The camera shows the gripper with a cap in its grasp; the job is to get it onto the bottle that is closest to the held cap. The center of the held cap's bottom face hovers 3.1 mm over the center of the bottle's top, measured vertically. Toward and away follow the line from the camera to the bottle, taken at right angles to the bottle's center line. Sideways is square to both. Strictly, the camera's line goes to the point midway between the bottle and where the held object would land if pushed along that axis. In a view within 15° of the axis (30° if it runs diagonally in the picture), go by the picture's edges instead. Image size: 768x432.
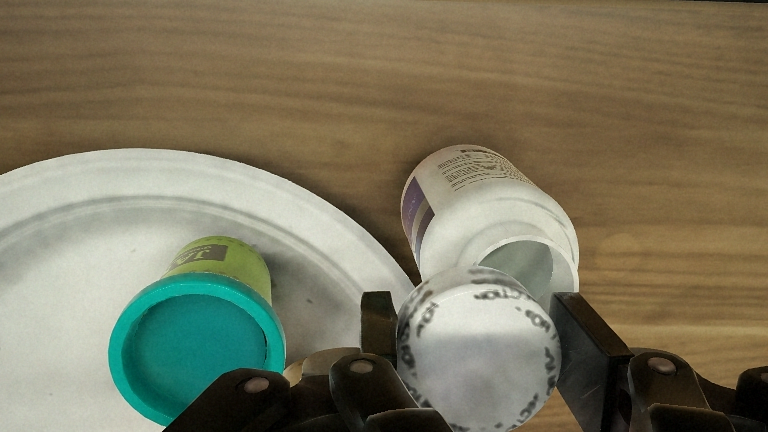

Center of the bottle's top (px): (521, 292)
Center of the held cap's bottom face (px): (466, 334)
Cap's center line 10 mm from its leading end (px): (473, 350)
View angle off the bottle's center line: 29 degrees
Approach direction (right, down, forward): [-0.08, -0.30, 0.95]
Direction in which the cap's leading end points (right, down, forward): [-0.06, -0.22, 0.97]
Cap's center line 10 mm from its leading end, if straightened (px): (474, 354)
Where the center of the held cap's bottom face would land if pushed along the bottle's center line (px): (463, 329)

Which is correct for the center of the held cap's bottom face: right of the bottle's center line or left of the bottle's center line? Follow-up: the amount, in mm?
Left, 17.6 mm

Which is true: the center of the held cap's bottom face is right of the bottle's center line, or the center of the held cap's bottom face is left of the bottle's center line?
Left

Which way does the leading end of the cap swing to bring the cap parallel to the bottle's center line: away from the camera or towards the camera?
Towards

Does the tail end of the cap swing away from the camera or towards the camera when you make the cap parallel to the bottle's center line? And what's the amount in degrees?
Away, 5 degrees

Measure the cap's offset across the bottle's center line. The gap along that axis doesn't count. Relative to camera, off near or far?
Far
